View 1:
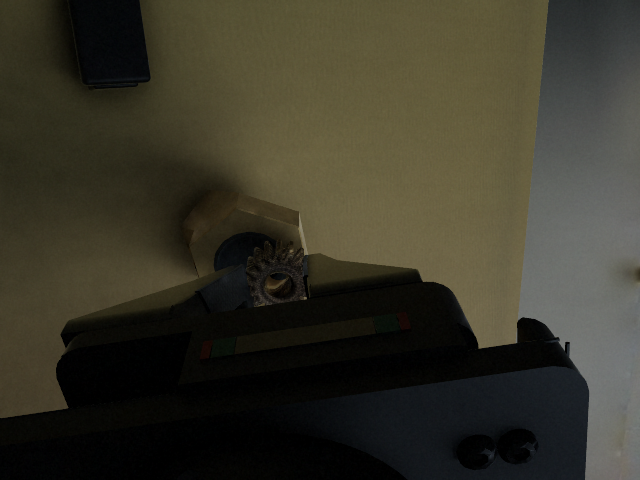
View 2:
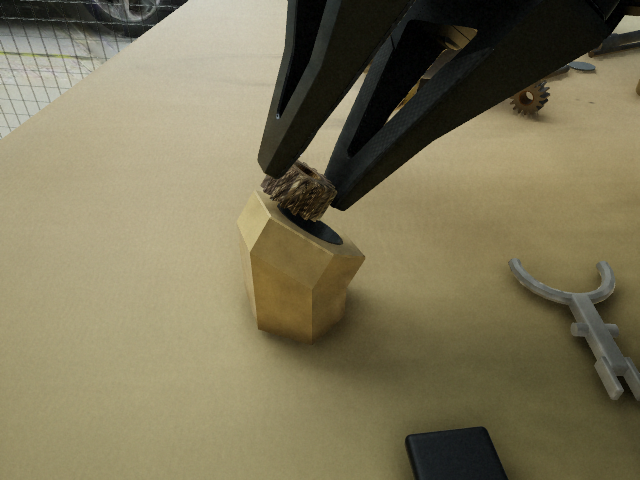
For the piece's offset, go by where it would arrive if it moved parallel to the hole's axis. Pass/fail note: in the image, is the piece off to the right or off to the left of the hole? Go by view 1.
Off to the right
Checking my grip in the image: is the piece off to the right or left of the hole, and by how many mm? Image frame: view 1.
Right, 9.1 mm
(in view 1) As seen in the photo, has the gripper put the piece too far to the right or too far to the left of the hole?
It has put it too far to the right.
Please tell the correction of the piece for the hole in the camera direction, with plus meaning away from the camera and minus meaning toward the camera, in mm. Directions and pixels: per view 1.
+1.3 mm
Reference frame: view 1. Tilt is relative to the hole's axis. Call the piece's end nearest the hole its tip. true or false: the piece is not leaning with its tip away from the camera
false
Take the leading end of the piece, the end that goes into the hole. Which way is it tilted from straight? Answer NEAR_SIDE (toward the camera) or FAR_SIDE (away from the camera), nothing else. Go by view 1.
FAR_SIDE
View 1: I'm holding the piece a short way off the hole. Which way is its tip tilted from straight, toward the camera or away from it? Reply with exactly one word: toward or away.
away
